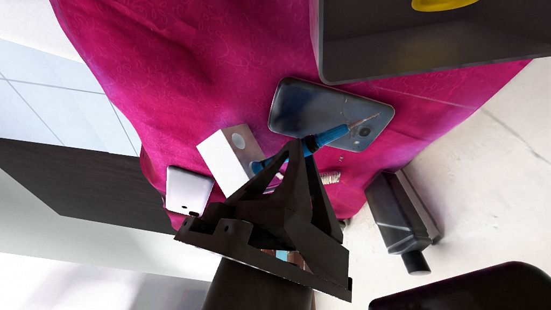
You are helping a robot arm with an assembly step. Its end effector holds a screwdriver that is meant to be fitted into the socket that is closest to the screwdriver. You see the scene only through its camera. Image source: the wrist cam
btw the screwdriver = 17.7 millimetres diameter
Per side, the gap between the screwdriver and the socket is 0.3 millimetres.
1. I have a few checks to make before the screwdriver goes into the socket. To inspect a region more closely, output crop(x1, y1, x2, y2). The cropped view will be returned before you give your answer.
crop(210, 120, 310, 220)
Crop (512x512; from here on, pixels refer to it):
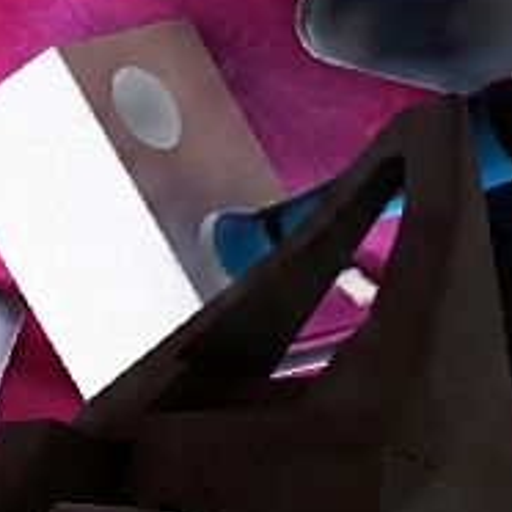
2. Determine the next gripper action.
Shift the screwdriver 1.7 mm toward the viewer. Then slide it straight in.
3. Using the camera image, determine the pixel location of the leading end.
[240, 250]
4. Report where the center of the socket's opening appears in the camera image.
[231, 254]
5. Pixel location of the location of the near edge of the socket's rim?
[206, 266]
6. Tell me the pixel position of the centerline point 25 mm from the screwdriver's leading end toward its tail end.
[336, 206]
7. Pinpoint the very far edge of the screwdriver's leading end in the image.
[263, 239]
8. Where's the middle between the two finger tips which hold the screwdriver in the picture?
[460, 133]
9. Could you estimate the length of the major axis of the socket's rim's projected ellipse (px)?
89
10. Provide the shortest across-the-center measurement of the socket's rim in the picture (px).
53
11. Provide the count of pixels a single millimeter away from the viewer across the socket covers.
2.9
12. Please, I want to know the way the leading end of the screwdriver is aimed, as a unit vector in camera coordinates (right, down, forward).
[-0.79, 0.37, 0.49]
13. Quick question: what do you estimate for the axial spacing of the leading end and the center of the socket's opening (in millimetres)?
1.4
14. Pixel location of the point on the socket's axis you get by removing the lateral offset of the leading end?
[236, 251]
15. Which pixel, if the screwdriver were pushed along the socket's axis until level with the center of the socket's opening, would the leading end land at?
[235, 252]
